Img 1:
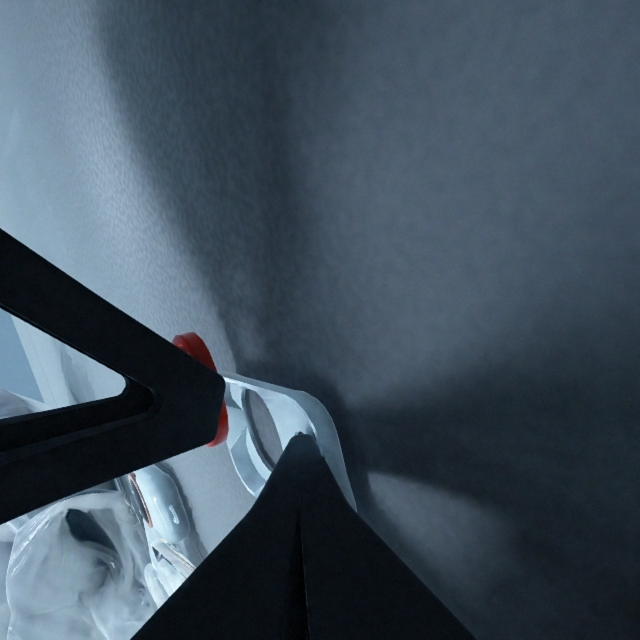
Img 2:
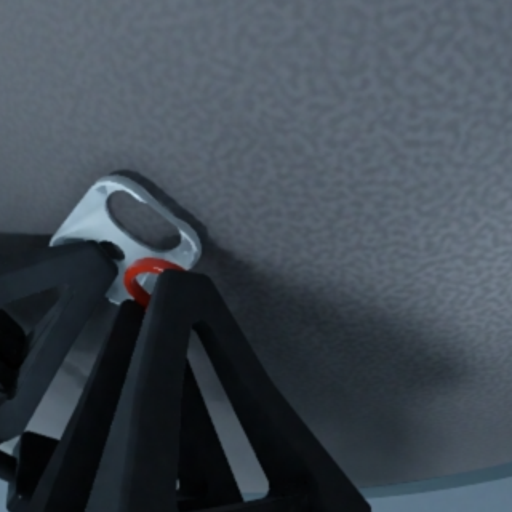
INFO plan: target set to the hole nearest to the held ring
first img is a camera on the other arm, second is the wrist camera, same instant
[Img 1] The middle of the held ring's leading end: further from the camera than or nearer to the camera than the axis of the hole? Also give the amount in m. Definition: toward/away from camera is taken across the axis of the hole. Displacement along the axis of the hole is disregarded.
0.0044 m further
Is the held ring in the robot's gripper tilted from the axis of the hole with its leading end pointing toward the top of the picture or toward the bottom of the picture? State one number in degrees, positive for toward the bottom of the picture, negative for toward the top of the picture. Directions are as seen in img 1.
3.8
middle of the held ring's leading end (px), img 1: [206, 386]
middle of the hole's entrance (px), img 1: [269, 452]
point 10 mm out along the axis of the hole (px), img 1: [232, 471]
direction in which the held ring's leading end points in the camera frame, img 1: [0.81, -0.25, 0.52]
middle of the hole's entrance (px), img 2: [116, 251]
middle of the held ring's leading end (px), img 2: [173, 288]
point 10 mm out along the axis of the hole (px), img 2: [101, 275]
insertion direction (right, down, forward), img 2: [0.38, -0.63, 0.68]
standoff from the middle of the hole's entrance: 0.0061 m
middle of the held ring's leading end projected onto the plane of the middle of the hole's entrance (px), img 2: [181, 273]
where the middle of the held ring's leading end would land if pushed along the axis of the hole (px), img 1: [228, 377]
